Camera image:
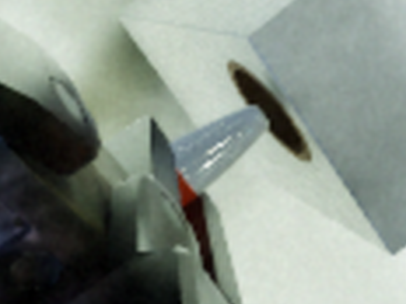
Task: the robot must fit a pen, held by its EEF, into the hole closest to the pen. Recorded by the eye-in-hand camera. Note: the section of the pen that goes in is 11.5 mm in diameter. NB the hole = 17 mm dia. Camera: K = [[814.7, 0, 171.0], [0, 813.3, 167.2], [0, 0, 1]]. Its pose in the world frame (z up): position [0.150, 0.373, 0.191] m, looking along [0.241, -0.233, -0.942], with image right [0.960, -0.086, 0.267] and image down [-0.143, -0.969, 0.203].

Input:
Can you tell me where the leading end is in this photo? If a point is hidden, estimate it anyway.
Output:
[263, 114]
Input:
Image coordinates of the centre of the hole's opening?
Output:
[268, 112]
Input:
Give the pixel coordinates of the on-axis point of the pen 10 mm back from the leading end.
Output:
[211, 150]
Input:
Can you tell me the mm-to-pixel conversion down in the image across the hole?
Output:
6.3
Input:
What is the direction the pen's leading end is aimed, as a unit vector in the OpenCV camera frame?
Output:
[0.81, -0.57, -0.11]
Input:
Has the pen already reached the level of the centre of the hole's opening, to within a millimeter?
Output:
Yes
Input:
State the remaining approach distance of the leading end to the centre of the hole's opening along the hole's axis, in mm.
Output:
0.9 mm
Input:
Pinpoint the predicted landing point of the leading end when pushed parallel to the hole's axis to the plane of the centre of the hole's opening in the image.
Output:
[267, 110]
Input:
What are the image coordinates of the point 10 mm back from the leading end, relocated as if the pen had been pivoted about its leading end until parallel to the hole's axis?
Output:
[214, 153]
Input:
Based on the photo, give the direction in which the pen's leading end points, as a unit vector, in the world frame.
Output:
[0.84, 0.51, 0.20]
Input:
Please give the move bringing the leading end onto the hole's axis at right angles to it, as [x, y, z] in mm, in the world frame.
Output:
[0.2, -0.3, 0.0]
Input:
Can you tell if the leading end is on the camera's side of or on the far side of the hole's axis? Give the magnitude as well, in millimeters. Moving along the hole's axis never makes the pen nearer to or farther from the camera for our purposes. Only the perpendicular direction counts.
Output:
Hard to tell from this view: probably between 6.0 mm to the camera's side and 5.0 mm to the far side. I'd look again from closer, or from another side.
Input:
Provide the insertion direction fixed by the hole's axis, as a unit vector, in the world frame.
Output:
[0.86, 0.52, 0.00]
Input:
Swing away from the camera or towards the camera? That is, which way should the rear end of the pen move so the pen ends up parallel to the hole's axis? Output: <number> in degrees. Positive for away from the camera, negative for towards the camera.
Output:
-10.9
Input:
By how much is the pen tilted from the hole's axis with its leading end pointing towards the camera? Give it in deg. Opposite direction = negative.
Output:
10.9
